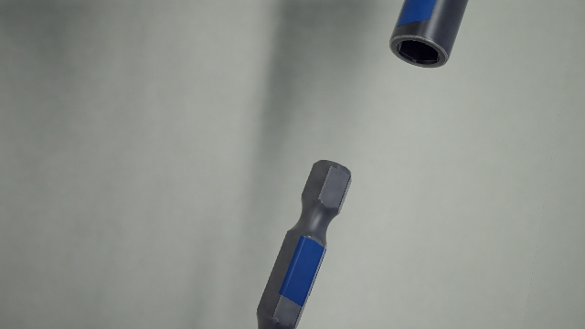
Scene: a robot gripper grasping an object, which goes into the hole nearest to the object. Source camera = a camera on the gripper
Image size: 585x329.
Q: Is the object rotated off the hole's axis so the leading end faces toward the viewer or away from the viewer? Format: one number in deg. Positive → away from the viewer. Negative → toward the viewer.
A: -0.7
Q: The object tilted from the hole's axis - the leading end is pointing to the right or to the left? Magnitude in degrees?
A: 0.6 degrees right
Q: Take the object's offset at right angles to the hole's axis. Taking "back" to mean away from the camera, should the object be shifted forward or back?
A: forward
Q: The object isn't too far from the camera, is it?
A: Yes, it is.
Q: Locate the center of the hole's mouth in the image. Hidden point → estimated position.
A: (417, 52)
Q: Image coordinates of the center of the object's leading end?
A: (335, 166)
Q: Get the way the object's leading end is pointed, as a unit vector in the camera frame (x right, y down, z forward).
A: [0.36, -0.91, 0.22]
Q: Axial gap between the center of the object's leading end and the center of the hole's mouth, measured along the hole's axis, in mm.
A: 22.7 mm
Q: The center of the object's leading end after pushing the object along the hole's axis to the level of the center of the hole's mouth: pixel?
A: (380, 44)
